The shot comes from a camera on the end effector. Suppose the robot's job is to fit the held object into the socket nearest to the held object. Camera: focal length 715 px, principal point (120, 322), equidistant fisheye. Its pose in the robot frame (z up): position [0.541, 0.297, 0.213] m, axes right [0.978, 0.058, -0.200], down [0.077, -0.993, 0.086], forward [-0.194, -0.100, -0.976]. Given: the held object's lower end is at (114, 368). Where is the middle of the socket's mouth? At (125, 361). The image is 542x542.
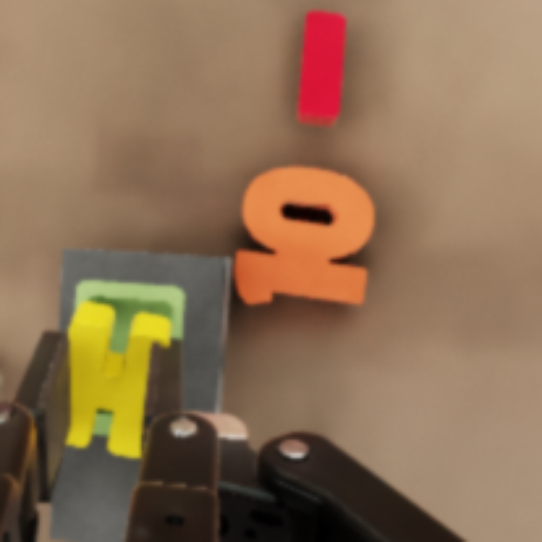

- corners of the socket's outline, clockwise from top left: (86, 295), (173, 302), (164, 427), (79, 418)
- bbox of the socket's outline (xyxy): [79, 295, 173, 427]
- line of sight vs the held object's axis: 28°
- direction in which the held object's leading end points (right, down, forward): [0.09, -0.40, 0.91]
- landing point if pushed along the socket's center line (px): (126, 359)

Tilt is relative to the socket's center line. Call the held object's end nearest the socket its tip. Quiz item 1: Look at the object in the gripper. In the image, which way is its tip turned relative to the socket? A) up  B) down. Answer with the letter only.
A

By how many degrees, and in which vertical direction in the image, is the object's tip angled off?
18° up

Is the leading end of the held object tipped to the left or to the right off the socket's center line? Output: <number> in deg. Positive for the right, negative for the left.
-6

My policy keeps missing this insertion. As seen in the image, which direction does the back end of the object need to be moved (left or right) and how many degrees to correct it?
Left, 6 degrees

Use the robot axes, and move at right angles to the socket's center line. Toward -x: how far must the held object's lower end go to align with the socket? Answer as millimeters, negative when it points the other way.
0

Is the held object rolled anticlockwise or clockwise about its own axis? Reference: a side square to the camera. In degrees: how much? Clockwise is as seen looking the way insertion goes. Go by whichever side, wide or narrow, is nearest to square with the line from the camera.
anticlockwise, 2°

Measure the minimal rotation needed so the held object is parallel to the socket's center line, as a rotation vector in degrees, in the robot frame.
[-18, -7, 0]

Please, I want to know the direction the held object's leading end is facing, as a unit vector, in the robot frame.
[-0.12, 0.31, -0.94]

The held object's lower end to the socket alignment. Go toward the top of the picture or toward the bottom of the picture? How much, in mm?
0 mm

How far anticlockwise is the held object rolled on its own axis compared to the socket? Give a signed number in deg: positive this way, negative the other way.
-9
